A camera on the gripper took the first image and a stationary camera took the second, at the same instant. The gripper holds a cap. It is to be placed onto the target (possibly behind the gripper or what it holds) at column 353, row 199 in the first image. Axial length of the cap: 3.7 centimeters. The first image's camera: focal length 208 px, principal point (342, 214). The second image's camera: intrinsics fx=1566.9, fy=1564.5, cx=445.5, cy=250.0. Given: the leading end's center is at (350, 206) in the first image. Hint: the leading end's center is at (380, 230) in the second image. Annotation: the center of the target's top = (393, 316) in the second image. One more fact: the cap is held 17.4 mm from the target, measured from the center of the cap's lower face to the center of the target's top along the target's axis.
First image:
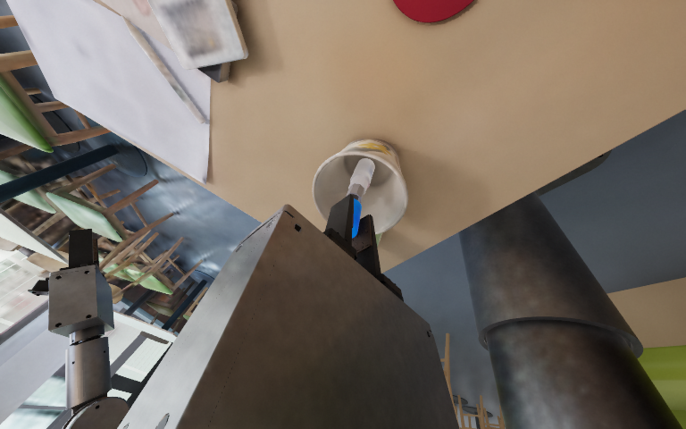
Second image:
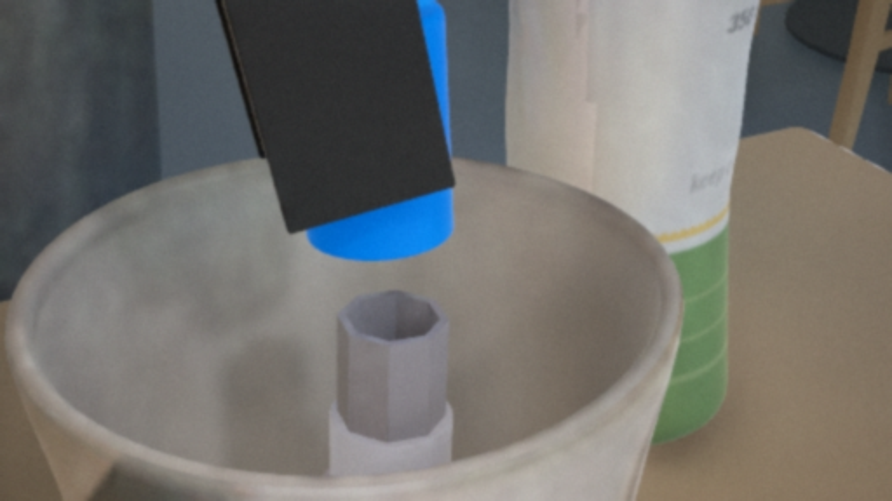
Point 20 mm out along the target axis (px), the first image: (349, 210)
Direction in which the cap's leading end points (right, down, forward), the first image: [0.18, -0.67, 0.72]
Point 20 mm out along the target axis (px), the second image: (395, 210)
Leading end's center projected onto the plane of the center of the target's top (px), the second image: (379, 323)
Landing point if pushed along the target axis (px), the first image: (354, 197)

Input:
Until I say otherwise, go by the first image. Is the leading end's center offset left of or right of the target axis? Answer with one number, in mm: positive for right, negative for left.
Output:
0.2

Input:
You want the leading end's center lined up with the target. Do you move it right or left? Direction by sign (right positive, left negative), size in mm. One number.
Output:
-0.2

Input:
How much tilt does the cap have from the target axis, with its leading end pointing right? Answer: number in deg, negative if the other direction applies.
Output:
-5

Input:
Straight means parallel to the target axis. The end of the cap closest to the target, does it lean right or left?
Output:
It leans left.

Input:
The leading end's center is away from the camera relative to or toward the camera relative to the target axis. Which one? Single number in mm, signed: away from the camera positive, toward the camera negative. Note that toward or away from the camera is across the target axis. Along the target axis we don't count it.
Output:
-3.2

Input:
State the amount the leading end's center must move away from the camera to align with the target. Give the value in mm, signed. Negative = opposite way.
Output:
3.2
